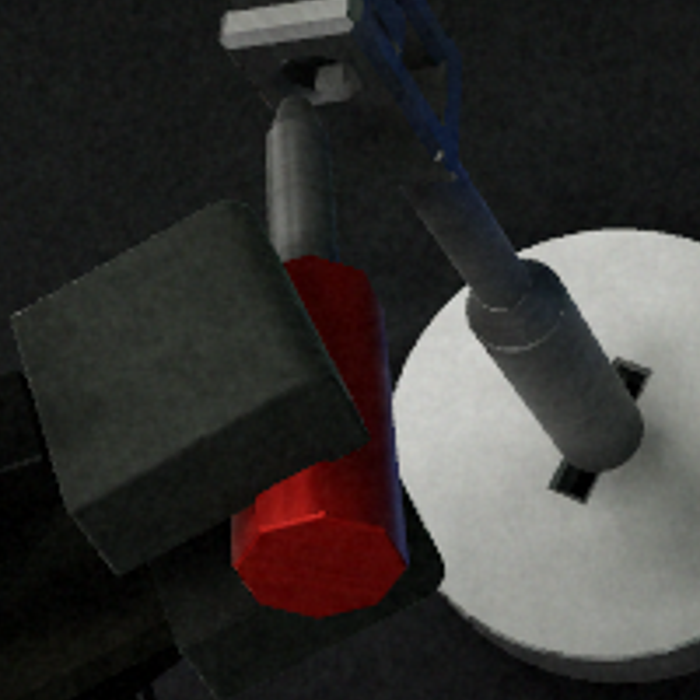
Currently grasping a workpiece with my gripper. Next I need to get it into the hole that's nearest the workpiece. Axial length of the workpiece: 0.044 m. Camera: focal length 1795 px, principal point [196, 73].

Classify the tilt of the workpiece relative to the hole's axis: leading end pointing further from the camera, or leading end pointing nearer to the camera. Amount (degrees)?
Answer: Further, 20°

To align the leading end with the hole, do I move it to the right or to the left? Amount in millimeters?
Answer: Right, 1 mm

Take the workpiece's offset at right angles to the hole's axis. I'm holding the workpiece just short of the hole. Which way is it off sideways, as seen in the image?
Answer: Left.
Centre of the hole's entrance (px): [316, 79]
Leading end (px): [295, 106]
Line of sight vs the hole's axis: 59°
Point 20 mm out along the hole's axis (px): [294, 307]
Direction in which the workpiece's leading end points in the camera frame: [0.01, -0.64, 0.77]
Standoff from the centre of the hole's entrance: 2 mm
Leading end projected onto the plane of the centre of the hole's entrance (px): [298, 80]
